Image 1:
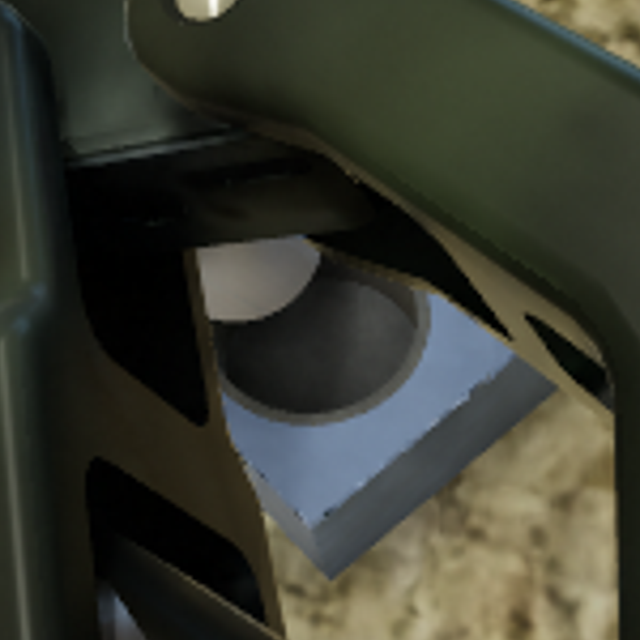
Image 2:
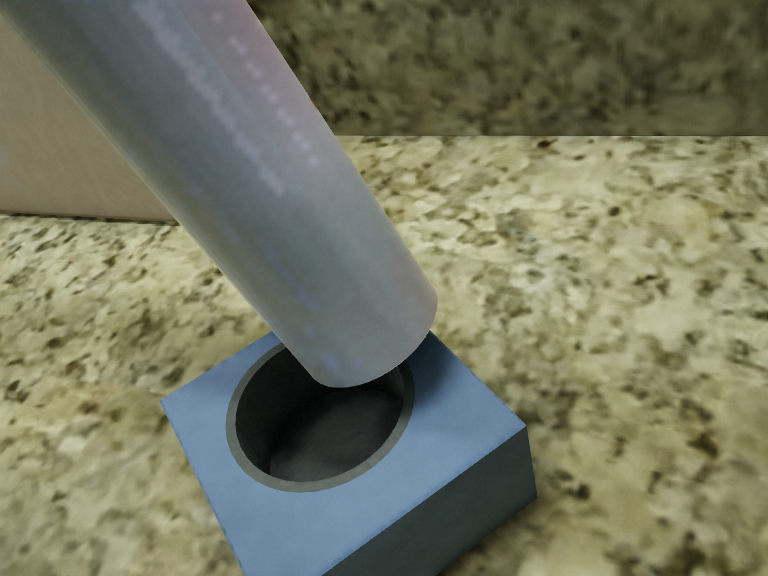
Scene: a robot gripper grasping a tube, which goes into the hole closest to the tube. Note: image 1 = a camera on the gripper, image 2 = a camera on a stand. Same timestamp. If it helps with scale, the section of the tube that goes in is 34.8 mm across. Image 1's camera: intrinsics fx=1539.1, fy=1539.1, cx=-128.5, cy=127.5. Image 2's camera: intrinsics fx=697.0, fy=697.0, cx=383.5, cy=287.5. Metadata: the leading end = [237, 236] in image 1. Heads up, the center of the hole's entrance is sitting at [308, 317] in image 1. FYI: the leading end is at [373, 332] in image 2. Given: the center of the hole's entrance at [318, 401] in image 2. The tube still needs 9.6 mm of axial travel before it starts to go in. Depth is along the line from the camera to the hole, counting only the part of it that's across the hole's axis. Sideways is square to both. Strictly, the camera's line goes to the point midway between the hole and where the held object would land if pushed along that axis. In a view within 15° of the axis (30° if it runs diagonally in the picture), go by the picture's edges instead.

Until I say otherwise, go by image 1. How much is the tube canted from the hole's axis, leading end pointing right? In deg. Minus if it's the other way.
11
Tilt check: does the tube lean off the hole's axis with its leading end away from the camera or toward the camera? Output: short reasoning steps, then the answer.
Leading end at [237, 236]
10 mm back along its center line: [224, 228]
If it were straight, that would be at [229, 212]
The difference has a component of 12.5 px toward the camera
At about 4.45 px/mm, that's 12.5 / 4.45 = 2.8 mm
Its top leans asin(2.8 / 10) = 16° that way, so its leading end points away from the camera
=> away
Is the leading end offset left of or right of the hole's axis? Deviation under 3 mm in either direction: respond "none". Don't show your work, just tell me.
left
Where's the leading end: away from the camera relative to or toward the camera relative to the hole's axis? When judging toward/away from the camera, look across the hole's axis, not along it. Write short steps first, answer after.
Image 1: leading end at [237, 236], hole at [308, 317]
Image 2: leading end at [373, 332], hole at [318, 401]
Let g be the gap along the axis, d the offset away from image 1's camera, and s the offset to the right in image 1
s ≈ -8.5 mm
In image 1 it looks 18.7 mm out along the axis: 0.44 g + 0.9 d + 0.03 s = 18.7
In image 2 it looks 8.0 mm out along the axis: 0.63 g - 0.27 d - 0.73 s = 8.0
Solving: g = 9.8 mm, d = 16.3 mm
=> away
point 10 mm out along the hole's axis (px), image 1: [302, 294]
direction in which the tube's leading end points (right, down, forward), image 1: [0.46, 0.22, 0.86]
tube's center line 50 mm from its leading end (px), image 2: [241, 158]
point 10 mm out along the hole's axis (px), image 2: [305, 376]
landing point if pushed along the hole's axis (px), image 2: [383, 358]
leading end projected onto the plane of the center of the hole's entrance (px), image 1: [245, 258]
